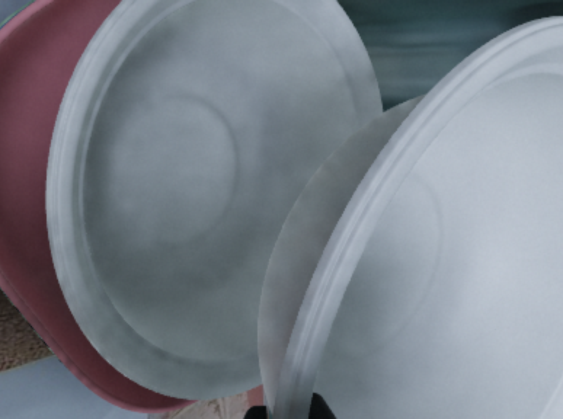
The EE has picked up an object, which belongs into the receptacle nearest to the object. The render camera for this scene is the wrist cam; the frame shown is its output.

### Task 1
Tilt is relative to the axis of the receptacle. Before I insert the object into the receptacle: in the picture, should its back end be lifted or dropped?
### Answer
Lifted
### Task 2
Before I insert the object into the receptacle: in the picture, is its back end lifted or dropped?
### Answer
Dropped
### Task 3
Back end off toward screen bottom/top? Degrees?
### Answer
Toward screen bottom, 9°
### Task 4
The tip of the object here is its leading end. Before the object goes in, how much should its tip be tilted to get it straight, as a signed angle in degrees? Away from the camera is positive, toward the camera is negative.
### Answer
-5°
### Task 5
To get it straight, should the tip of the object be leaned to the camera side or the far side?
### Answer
Lean it 5° to the camera side.
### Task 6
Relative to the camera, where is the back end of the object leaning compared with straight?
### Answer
Toward the camera
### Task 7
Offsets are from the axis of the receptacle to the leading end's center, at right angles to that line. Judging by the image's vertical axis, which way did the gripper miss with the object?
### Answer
Down
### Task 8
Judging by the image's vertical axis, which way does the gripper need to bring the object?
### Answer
Up
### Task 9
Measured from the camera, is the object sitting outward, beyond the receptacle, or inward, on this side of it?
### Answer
Outward
